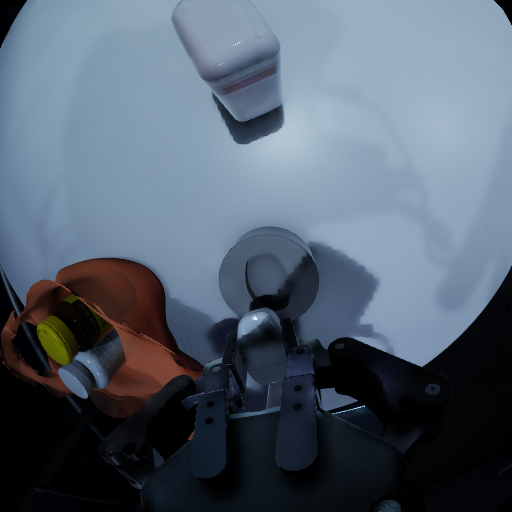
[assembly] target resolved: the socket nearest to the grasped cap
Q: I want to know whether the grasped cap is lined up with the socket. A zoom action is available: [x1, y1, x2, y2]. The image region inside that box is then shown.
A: [180, 250, 360, 430]
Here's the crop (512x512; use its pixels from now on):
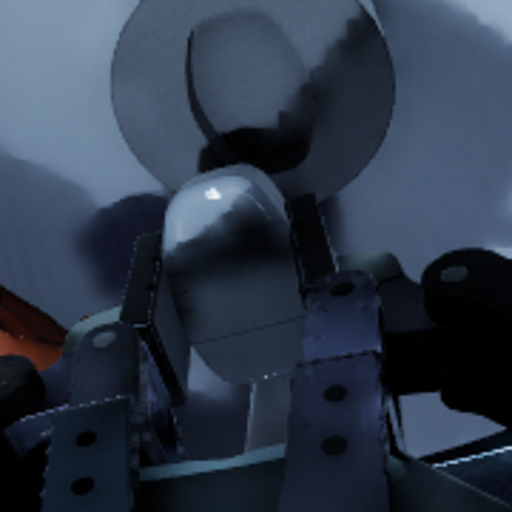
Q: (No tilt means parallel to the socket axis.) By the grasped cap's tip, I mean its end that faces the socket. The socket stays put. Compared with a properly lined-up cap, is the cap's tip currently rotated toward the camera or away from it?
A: The tip is rotated 24° away from the camera.
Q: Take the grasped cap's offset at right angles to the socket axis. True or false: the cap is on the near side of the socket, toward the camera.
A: False
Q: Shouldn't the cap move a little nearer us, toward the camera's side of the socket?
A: Yes
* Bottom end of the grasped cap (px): [244, 260]
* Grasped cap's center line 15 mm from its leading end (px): [239, 277]
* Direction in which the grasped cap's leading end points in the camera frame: [0.12, 0.10, 0.99]
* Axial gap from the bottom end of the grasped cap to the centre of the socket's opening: 34.0 mm
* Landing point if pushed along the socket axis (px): [253, 185]
